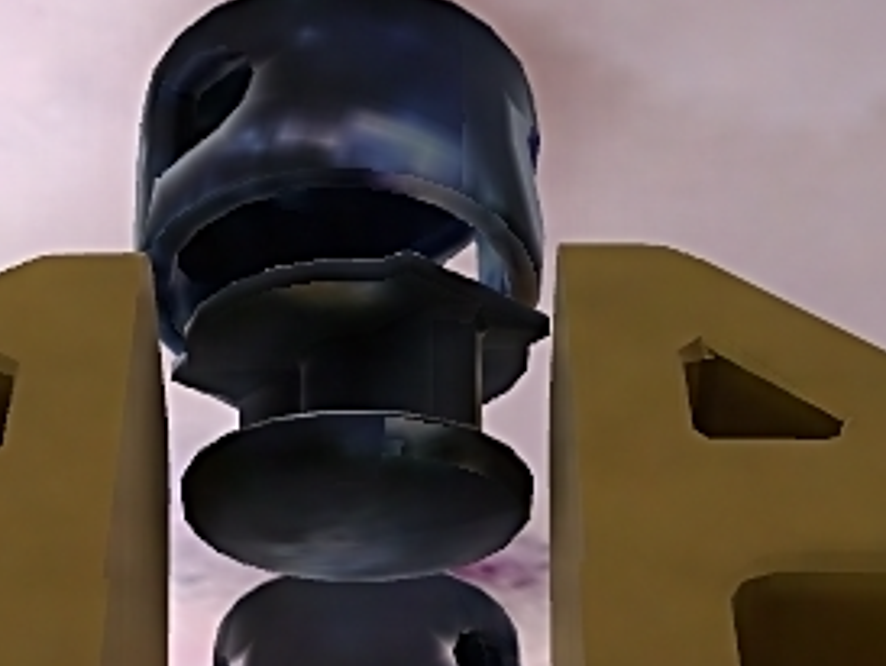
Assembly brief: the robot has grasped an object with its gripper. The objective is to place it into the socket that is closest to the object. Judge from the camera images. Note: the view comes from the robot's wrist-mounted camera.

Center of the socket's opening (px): (338, 297)
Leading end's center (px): (357, 334)
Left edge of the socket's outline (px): (169, 297)
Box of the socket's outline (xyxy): [171, 190, 506, 395]
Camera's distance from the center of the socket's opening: 11.5 cm
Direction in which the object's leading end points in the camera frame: [0.01, -0.88, 0.47]
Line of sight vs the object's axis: 64°
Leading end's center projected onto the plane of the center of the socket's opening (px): (357, 262)
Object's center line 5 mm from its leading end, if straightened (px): (357, 442)

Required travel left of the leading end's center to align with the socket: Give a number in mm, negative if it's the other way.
1

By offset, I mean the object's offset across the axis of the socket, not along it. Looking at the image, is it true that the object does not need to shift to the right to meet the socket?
Yes

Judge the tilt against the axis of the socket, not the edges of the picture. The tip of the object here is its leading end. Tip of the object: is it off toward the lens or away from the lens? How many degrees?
Toward the lens, 11°

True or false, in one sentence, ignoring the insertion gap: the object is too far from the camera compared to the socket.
False, it is not too far from the camera.

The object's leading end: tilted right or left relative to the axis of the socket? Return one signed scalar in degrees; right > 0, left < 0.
0
